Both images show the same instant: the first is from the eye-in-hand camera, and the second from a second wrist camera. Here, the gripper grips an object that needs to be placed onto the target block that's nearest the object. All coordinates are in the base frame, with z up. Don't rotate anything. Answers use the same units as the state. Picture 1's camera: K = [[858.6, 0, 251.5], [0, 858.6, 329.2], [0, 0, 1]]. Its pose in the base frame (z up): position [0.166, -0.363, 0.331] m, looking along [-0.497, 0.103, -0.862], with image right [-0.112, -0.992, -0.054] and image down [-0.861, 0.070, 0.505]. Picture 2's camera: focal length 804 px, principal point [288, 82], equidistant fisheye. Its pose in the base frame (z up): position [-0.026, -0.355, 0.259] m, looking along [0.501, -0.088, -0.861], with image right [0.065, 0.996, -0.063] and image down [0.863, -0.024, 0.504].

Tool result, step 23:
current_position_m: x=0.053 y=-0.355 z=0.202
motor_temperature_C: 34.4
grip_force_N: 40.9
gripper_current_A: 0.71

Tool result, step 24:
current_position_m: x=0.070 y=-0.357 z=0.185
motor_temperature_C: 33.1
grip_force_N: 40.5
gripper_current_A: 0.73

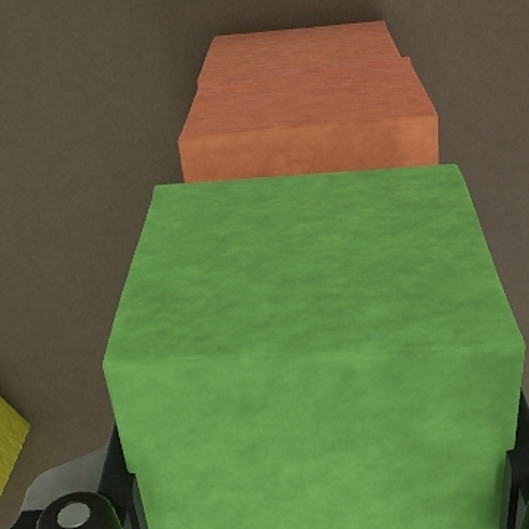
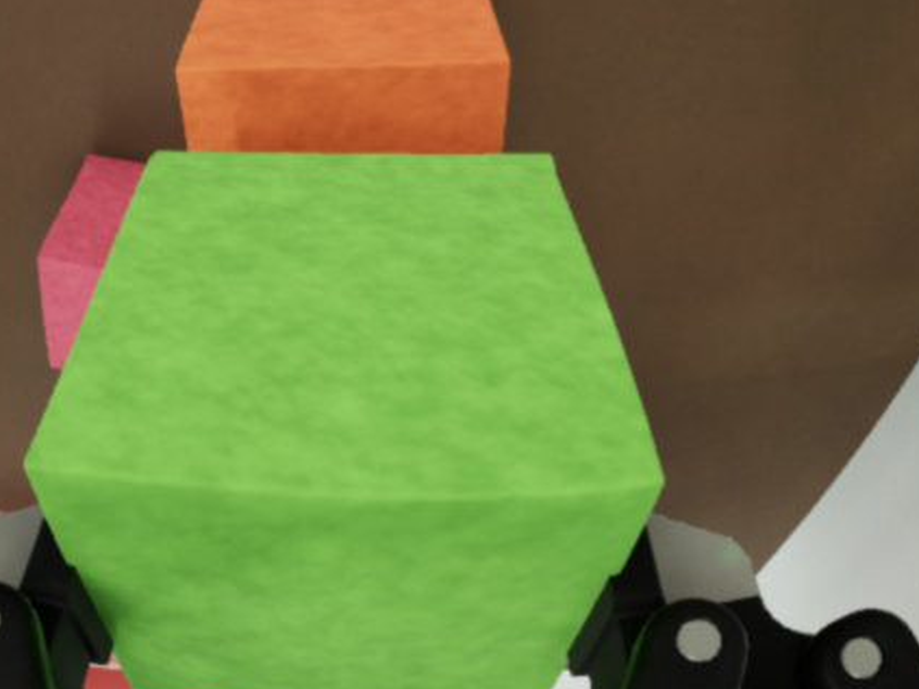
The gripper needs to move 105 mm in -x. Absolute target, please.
x=-0.035 y=-0.357 z=0.185

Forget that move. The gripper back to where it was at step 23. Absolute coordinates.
x=0.053 y=-0.355 z=0.202
